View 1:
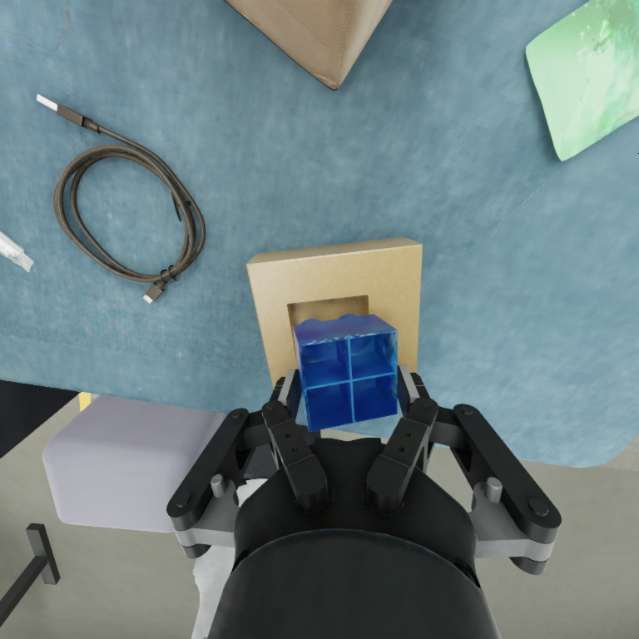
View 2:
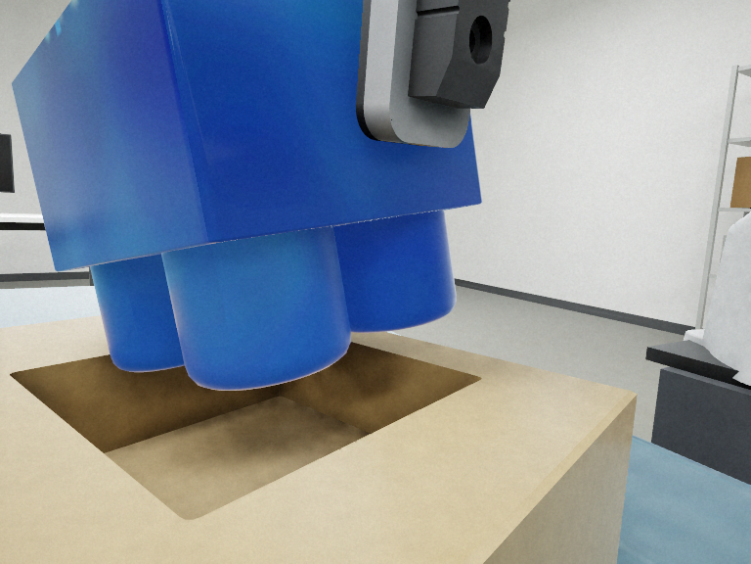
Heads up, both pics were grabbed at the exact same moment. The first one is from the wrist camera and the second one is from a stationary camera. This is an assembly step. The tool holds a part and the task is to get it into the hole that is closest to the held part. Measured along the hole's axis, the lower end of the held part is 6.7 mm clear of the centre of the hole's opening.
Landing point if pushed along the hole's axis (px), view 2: (290, 368)
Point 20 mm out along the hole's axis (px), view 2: (257, 277)
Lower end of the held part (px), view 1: (331, 347)
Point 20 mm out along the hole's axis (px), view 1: (332, 347)
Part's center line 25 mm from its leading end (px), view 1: (338, 360)
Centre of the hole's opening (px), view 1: (331, 335)
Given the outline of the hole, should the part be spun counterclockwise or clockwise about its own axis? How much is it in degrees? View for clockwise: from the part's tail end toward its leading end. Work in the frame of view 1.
2° counterclockwise
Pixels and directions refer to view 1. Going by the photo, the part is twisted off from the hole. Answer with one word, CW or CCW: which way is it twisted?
CW
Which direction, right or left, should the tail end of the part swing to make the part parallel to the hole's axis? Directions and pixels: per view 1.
Left
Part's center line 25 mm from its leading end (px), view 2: (269, 220)
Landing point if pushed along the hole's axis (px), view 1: (330, 344)
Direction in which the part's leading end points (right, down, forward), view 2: [0.16, 0.98, 0.11]
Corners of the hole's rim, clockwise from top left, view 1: (286, 303), (368, 294), (370, 364), (298, 372)
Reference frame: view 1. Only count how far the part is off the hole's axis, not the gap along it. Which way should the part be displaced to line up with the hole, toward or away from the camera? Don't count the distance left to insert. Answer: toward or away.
toward
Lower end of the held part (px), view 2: (291, 337)
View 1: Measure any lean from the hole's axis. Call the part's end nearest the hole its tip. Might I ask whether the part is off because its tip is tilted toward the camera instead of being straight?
No
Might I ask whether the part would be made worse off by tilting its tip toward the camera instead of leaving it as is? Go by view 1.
No
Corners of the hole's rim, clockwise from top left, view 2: (7, 373), (281, 322), (484, 377), (187, 523)
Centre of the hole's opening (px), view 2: (256, 375)
